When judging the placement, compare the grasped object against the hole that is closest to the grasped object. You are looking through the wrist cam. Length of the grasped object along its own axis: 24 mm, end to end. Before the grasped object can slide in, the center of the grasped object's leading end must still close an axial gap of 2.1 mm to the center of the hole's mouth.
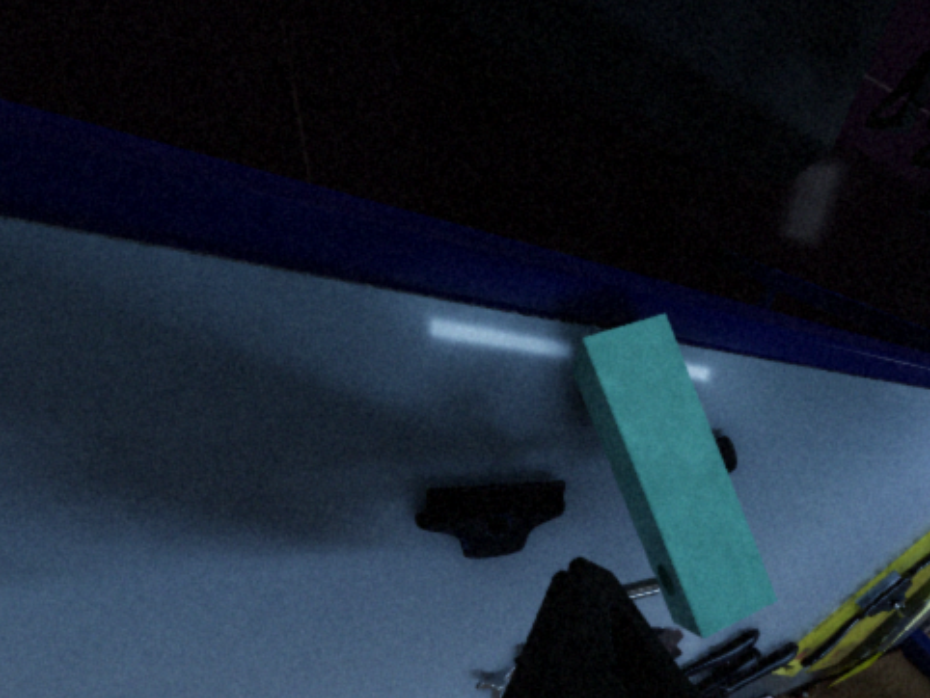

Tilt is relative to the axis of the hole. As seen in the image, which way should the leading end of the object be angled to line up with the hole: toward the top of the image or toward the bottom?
top
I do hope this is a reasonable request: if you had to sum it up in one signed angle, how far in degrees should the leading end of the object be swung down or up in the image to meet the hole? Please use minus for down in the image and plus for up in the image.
+12°
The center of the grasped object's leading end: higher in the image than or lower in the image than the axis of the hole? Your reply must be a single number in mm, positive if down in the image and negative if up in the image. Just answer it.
0.4
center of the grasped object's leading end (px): [658, 585]
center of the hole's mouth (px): [665, 580]
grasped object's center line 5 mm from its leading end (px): [641, 589]
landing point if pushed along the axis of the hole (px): [664, 582]
